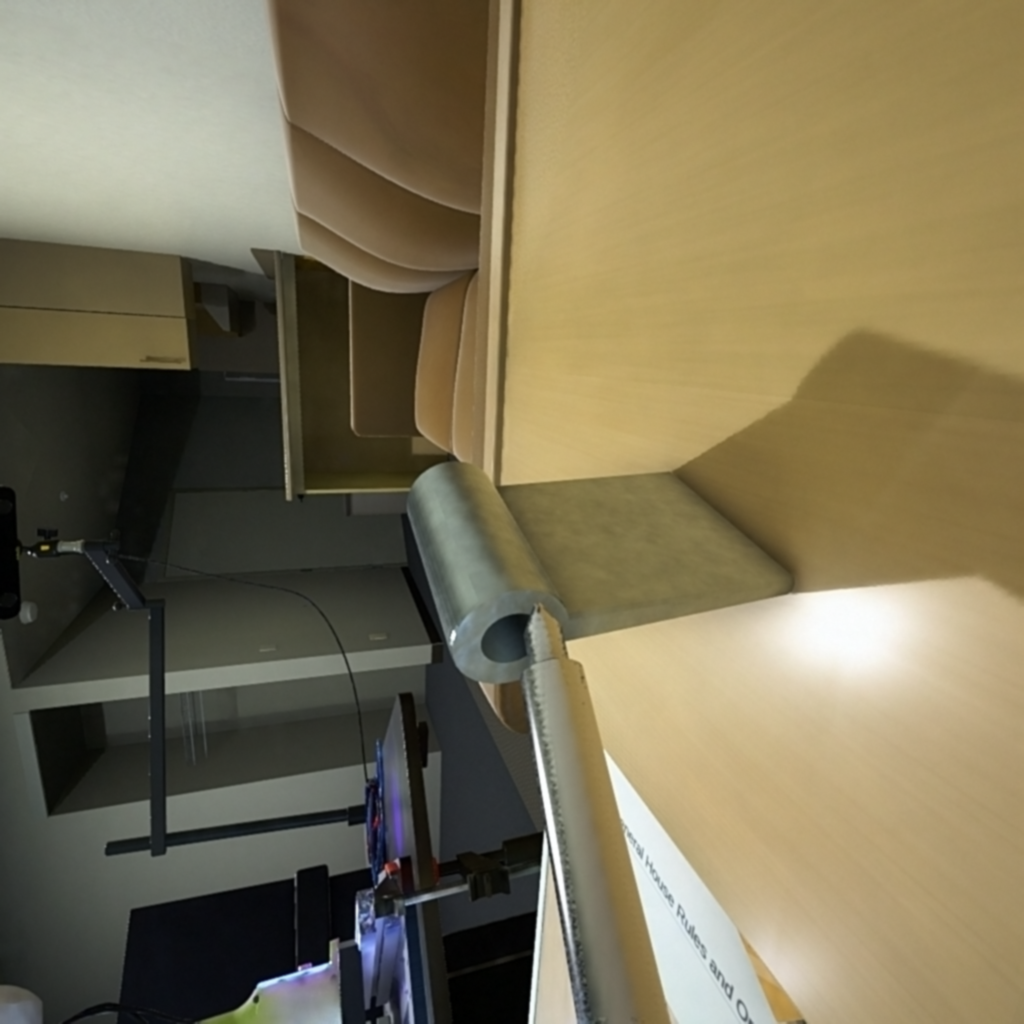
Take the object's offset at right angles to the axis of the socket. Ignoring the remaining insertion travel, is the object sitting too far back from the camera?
No.

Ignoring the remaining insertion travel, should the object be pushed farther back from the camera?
Yes.

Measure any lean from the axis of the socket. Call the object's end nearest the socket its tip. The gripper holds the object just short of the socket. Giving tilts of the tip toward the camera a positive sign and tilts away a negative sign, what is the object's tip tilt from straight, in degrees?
+13°

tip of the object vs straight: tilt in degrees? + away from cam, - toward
-13°

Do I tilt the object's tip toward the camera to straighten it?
No.

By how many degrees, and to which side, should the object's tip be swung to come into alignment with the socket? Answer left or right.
13 degrees, left

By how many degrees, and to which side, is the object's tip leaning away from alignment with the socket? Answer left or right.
13 degrees, right

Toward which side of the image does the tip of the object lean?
Right

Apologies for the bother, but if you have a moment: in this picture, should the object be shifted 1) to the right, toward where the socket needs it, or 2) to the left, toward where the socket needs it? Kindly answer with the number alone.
2
